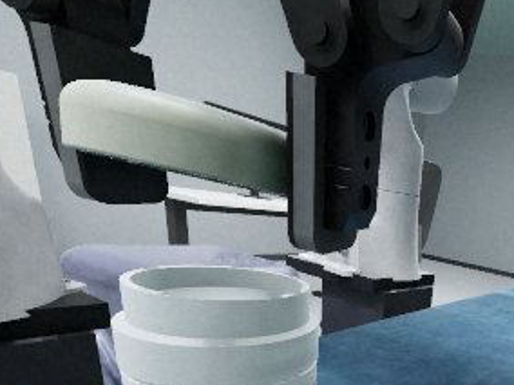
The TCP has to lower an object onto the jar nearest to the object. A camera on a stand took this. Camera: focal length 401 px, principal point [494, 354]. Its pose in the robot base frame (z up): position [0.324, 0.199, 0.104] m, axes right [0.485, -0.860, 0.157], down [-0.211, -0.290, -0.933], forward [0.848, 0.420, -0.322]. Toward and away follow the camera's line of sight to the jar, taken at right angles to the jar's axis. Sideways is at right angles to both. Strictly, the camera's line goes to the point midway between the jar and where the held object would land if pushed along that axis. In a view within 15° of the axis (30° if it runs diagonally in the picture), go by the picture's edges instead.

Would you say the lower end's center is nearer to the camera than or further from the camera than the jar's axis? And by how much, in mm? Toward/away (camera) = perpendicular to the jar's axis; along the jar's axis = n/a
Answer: Hard to tell from this view: probably between 4.0 mm nearer and 7.0 mm further. I'd look again from closer, or from another side.

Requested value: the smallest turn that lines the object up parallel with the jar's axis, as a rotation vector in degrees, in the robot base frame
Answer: [0, -5, 0]

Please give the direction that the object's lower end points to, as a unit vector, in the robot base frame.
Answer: [-0.09, 0.01, -1.00]

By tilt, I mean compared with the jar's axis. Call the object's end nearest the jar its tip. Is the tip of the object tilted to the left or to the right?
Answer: The tip is tilted to the left.

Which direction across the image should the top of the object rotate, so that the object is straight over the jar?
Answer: Left

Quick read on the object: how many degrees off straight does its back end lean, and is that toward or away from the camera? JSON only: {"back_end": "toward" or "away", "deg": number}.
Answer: {"back_end": "away", "deg": 2}

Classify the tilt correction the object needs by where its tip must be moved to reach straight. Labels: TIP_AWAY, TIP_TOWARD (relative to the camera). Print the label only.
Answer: TIP_AWAY

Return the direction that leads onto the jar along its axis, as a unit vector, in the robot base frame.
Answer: [0.00, 0.00, -1.00]
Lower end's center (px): [216, 181]
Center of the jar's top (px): [224, 280]
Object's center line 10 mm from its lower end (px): [218, 140]
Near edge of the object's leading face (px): [216, 179]
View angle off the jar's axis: 78 deg
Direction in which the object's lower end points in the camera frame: [-0.21, 0.95, 0.25]
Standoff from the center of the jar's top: 26.2 mm
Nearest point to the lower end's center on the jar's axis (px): [218, 181]
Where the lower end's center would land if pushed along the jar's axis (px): [222, 280]
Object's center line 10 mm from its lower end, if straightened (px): [214, 139]
